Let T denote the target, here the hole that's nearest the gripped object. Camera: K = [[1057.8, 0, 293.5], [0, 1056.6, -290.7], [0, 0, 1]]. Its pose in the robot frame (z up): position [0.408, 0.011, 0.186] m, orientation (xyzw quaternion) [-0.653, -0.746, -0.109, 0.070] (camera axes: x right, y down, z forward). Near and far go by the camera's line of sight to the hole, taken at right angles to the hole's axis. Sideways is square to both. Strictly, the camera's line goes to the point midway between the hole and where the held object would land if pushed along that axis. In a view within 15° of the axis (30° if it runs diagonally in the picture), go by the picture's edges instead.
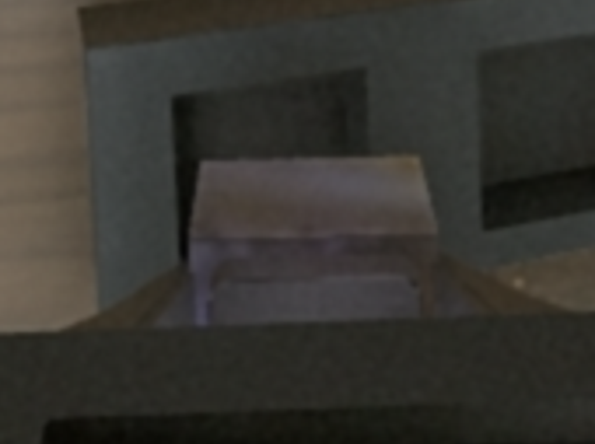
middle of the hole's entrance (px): (274, 177)
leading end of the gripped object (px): (311, 260)
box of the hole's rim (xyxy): [170, 66, 373, 290]
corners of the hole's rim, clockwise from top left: (170, 96), (366, 66), (373, 253), (180, 290)
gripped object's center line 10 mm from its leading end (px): (313, 305)
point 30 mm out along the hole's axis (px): (323, 283)
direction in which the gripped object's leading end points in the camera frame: [-0.01, -0.10, 1.00]
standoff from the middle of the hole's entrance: 2.4 cm
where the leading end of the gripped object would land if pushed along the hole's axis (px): (274, 179)
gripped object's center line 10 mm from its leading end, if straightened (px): (331, 302)
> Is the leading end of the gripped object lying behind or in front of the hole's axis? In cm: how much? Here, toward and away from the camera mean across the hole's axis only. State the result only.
0.0 cm
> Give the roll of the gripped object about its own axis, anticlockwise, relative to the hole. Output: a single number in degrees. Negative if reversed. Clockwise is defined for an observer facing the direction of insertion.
-1
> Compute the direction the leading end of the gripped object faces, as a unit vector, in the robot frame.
[-0.06, 0.23, -0.97]
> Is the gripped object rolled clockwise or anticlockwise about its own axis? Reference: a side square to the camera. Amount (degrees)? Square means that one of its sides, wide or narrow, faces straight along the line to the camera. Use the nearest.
clockwise, 1°
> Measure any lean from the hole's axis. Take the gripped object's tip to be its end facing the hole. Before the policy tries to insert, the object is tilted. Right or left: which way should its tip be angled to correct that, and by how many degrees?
Left, 13 degrees
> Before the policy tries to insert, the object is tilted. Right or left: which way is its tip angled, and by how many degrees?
Right, 13 degrees
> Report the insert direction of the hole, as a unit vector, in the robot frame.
[0.00, 0.00, -1.00]
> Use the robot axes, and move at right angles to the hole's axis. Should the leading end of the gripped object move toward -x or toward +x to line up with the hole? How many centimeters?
0.0 cm
